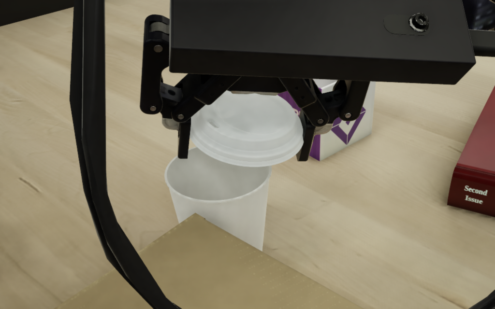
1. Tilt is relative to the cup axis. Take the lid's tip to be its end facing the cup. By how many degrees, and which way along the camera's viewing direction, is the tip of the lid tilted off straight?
6° away from the camera
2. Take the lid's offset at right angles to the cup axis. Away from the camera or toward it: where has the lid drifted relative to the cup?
Away from it
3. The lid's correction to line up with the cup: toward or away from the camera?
Toward
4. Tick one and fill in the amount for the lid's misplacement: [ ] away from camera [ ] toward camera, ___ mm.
Away from camera, 12.1 mm
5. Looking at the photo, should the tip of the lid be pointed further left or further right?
It should be pointed further right.
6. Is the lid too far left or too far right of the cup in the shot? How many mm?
Right, 21.7 mm
